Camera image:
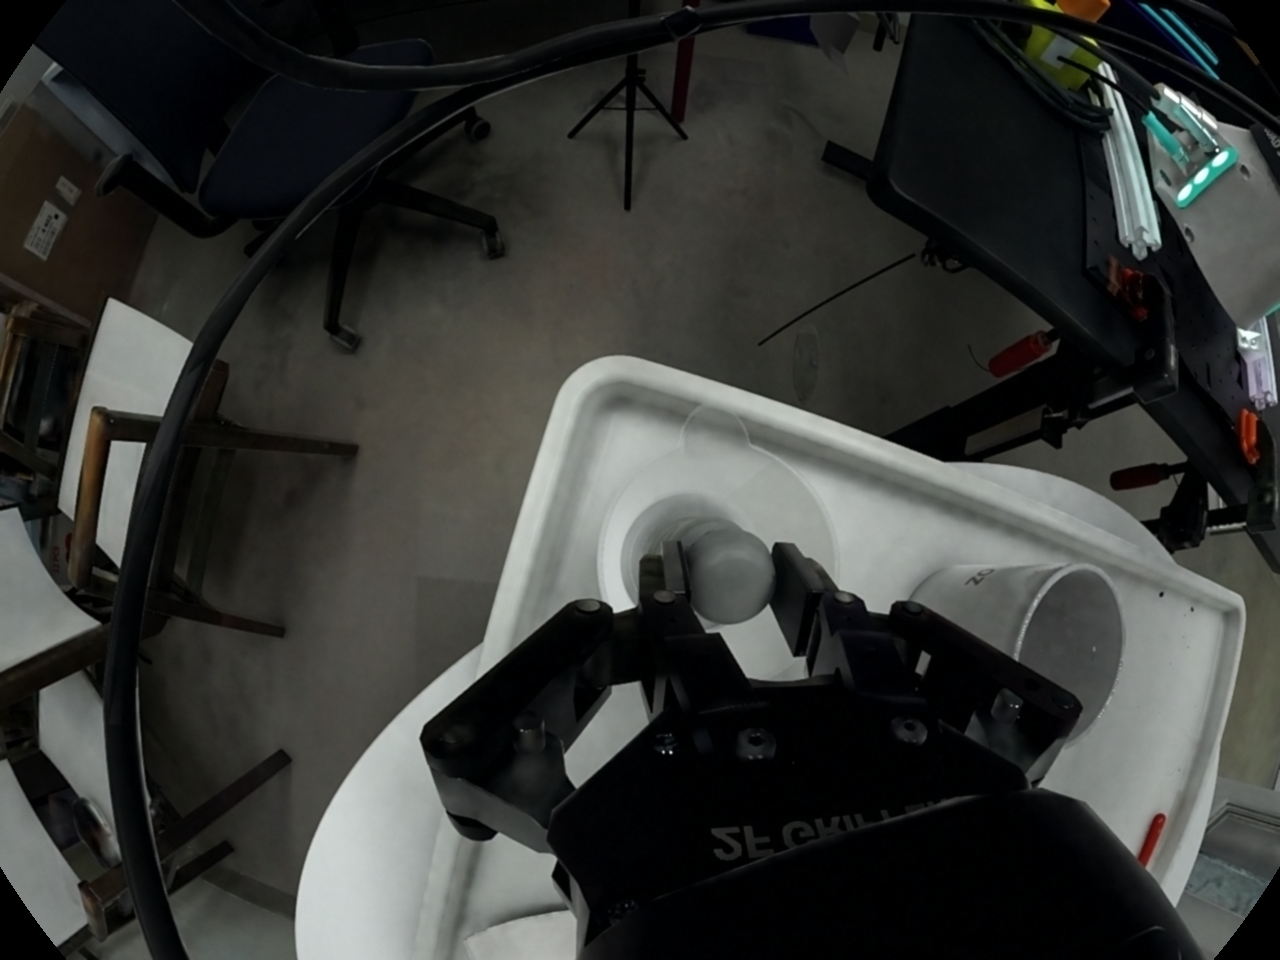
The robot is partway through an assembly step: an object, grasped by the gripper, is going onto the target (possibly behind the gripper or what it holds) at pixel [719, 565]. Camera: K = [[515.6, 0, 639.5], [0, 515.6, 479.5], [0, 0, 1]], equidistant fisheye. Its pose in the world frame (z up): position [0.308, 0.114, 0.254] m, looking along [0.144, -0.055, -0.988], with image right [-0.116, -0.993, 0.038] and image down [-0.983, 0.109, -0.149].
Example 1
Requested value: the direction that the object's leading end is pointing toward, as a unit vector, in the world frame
[0.40, -0.08, -0.91]
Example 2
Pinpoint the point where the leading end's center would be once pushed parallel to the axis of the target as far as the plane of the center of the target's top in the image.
x=720, y=571
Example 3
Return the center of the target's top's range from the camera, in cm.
18.0 cm
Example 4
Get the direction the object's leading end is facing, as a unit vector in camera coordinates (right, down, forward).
[0.00, -0.27, 0.96]
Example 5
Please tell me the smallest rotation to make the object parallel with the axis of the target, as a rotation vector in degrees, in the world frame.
[5, 24, 0]
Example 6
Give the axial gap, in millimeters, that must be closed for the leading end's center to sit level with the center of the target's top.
Can't tell exactly from nearly end-on: roughly 8 to 27 mm. A look from the side would help.
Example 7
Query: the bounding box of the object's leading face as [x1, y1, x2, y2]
[679, 528, 773, 613]
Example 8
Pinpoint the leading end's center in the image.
x=727, y=572
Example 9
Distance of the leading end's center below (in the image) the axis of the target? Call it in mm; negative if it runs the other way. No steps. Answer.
2.3
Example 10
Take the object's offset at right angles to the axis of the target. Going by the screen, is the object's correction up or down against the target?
The correction is up on the screen.
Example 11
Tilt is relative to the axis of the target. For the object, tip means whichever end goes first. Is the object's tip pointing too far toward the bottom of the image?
No
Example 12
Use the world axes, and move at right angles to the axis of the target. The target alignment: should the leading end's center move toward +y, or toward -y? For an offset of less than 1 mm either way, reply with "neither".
neither
